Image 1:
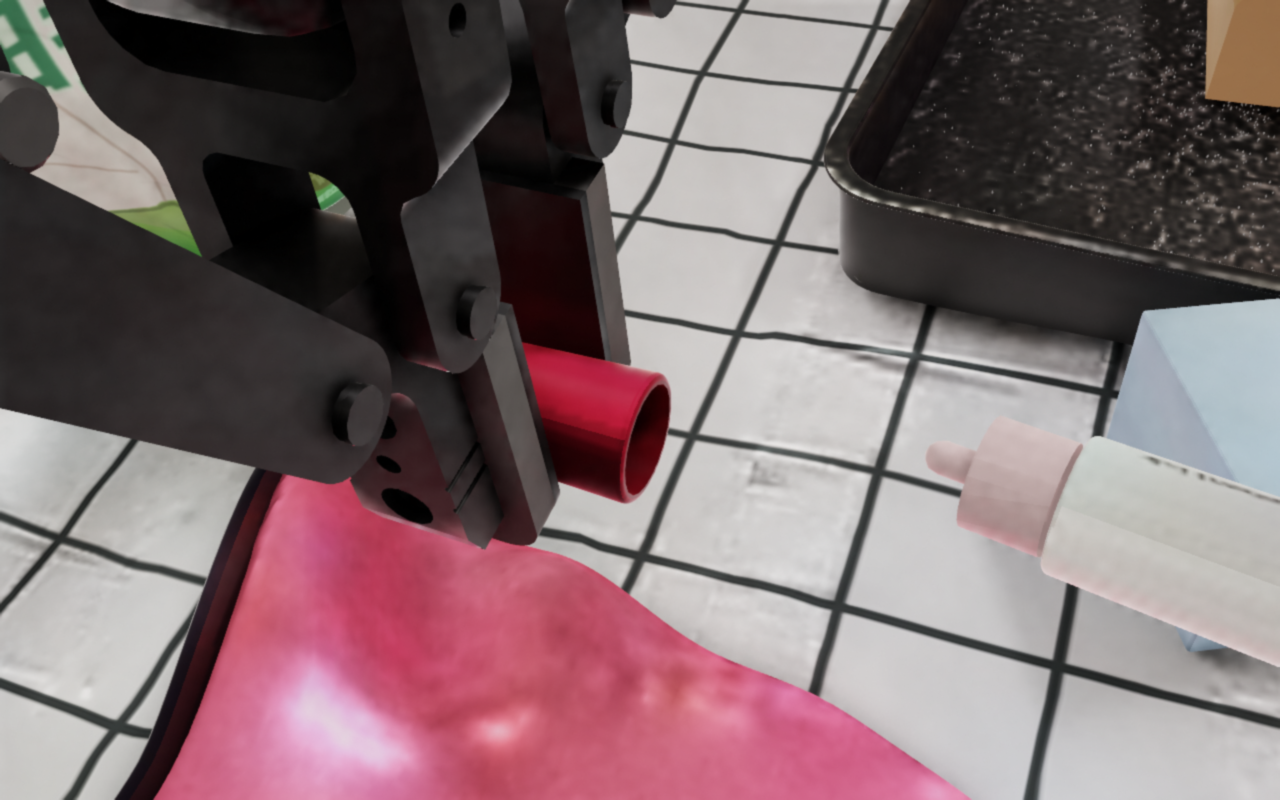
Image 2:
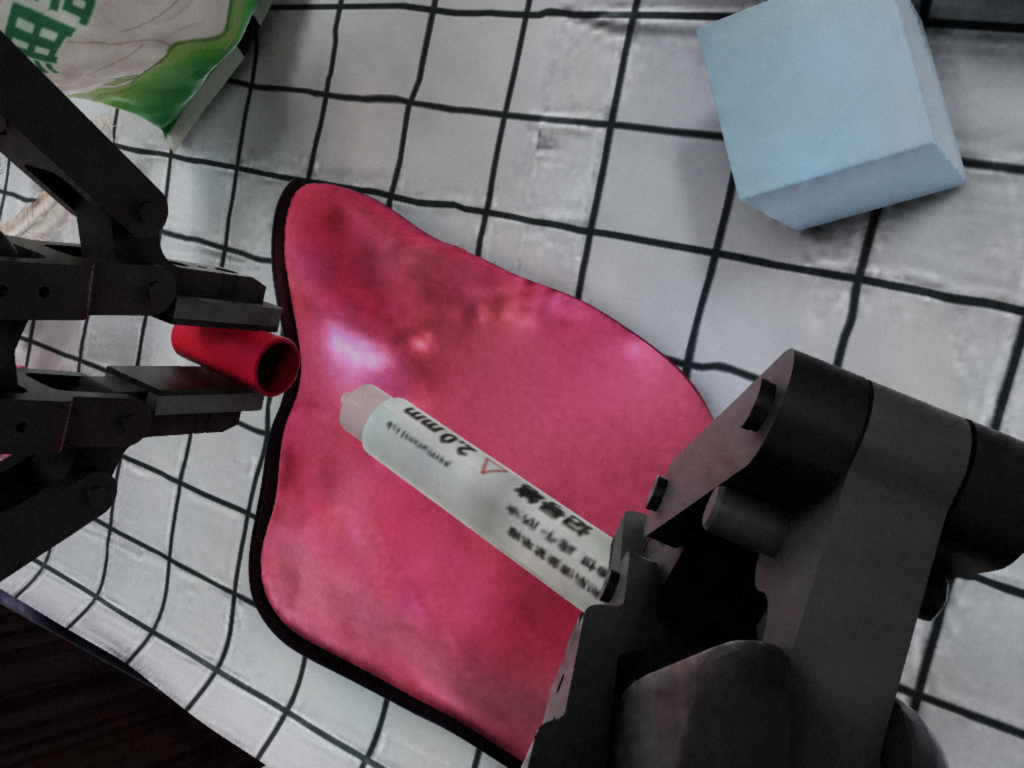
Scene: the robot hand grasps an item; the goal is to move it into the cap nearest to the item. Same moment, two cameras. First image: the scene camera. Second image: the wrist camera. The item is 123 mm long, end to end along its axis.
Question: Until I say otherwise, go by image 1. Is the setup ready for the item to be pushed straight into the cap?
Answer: Not yet. Swing the item's tail end 6 deg up in the image and 9 deg farther from the camera, pivoting on its leading end. Shift the item 6.9 mm down in the image and 6.2 mm farther from the camera. Then slide it straight in.
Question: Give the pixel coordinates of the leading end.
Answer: [926, 451]
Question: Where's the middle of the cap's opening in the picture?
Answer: [648, 439]
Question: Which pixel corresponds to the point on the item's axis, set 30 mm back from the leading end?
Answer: [1218, 559]
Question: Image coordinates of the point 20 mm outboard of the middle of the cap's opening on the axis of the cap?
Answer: [807, 483]
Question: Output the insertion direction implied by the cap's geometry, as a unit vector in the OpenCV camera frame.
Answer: [-0.92, -0.24, 0.31]
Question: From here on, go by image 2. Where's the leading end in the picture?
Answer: [344, 396]
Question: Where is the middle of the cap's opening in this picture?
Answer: [277, 368]
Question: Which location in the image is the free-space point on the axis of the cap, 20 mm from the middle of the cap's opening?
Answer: [331, 389]
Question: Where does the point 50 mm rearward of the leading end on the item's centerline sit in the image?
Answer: [493, 501]
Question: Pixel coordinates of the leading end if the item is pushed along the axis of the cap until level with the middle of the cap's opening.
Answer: [253, 360]
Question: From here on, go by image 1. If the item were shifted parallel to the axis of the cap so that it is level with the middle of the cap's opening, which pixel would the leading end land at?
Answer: [647, 379]
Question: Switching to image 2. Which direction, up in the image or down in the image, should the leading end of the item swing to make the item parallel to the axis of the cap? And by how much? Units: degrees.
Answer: down, 10 deg
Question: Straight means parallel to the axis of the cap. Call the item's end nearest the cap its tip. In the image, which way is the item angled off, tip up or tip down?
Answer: Tip up
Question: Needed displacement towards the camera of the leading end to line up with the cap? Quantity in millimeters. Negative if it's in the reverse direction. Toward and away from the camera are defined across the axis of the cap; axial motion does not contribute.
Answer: -9.3
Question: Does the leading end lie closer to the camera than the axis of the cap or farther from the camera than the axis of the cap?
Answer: closer
